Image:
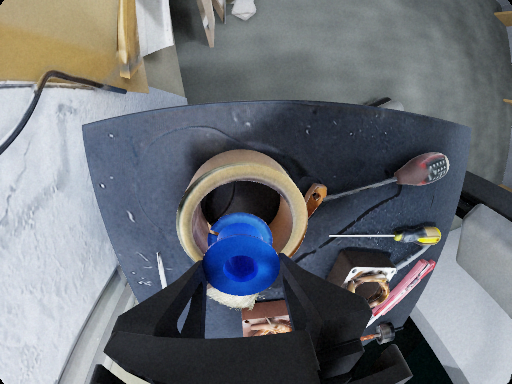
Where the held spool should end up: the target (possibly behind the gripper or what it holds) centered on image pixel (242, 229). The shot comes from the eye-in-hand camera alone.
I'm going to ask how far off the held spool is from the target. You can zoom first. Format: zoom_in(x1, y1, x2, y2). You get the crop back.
zoom_in(130, 170, 330, 370)
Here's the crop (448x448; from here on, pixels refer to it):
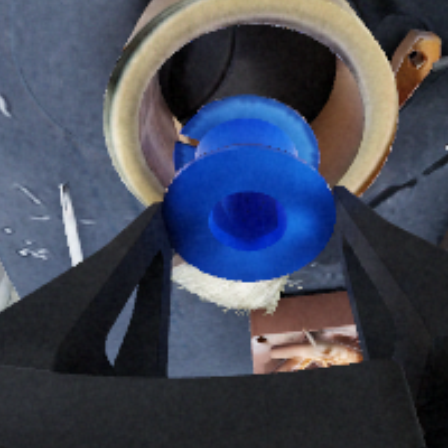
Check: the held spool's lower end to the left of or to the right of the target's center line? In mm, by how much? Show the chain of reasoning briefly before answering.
Leading end at [246, 160], target at [251, 134]
Gap along the axis ≈ 3.6 mm
Pushed straight in, it lands at [246, 154]
Its miss has a component of 6.6 px to the left
Scale that way ≈ 2.88 px/mm
Offset = 6.6 / 2.88 = 2.3 mm
=> 2.3 mm left
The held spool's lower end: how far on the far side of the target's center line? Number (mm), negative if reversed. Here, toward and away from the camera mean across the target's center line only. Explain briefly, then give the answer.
Leading end at [246, 160], target at [251, 134]
Gap along the axis ≈ 3.6 mm
Pushed straight in, it lands at [246, 154]
Its miss has a component of 19.9 px further from the camera
Scale that way ≈ 2.4 px/mm
Offset = 19.9 / 2.4 = 8.3 mm
=> 8.3
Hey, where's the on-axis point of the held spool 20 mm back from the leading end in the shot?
[247, 194]
